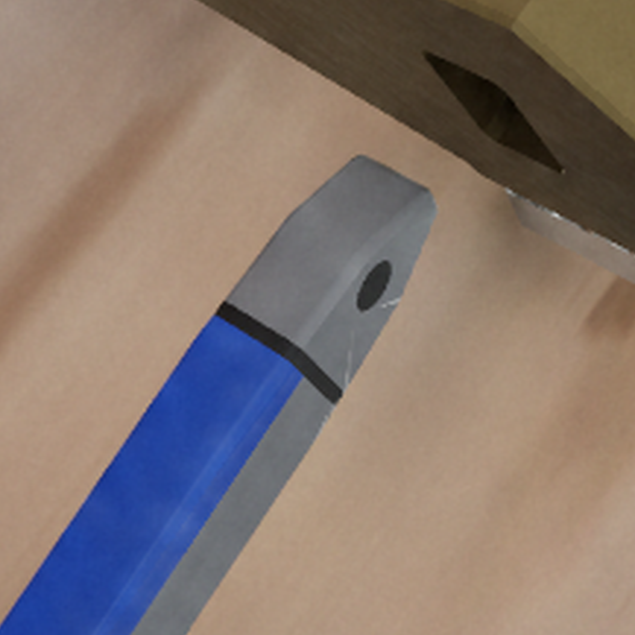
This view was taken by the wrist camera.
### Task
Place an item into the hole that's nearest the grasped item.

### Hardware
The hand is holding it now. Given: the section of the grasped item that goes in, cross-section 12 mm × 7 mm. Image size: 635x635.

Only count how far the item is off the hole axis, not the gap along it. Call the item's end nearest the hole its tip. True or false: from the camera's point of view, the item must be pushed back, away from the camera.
False

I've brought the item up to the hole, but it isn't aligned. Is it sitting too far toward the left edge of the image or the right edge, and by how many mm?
The left edge, 3 mm

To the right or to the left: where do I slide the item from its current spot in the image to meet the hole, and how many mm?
To the right, 3 mm

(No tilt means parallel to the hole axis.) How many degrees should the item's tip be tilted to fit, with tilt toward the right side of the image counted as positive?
2°

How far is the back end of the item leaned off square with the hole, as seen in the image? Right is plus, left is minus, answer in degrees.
2°

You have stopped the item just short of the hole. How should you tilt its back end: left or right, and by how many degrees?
Left, 2°
